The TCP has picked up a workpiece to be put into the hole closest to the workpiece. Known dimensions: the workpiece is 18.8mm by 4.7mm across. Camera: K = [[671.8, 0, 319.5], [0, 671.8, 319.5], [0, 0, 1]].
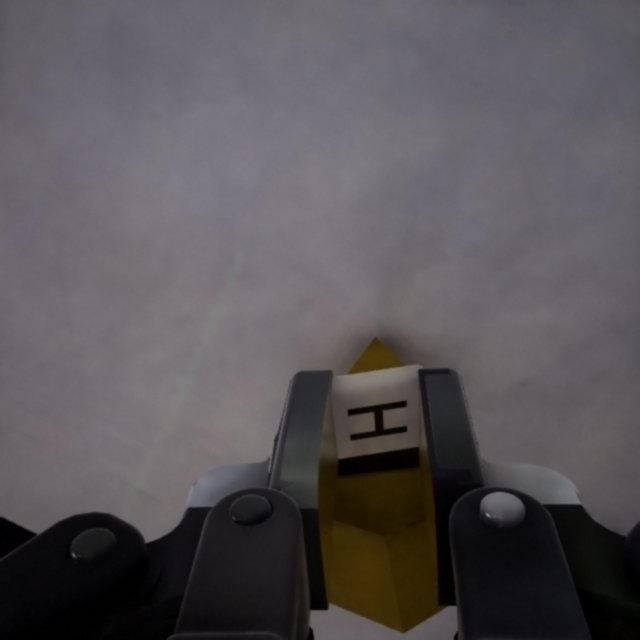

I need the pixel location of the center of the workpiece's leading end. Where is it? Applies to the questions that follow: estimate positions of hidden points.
x=379, y=445
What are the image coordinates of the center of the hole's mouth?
x=381, y=459
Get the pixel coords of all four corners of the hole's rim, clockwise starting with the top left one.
x=330, y=454, x=431, y=442, x=434, y=465, x=329, y=477
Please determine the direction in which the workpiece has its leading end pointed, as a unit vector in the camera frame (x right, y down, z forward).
[0.09, 0.77, 0.64]
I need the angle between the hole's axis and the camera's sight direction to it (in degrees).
51 degrees
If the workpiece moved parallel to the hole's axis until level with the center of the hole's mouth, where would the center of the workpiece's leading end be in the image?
x=382, y=461
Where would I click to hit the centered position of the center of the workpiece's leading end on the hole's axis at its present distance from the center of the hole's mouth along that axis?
x=378, y=444
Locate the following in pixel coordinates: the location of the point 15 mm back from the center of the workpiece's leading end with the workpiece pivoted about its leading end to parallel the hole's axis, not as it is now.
x=367, y=382
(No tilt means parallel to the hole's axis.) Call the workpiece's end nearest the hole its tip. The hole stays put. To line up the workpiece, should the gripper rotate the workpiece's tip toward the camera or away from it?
Rotate the tip 13° toward the camera.
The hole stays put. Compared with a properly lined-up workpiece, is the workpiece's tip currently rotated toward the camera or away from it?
The tip is rotated 13° away from the camera.
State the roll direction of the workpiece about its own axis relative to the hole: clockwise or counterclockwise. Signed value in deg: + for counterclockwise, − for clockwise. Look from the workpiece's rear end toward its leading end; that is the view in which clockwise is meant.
+8
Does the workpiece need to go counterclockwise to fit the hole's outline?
No
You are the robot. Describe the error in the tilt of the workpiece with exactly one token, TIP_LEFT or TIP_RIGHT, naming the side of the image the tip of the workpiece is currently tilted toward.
TIP_LEFT
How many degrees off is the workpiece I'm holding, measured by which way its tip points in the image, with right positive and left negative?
-5°
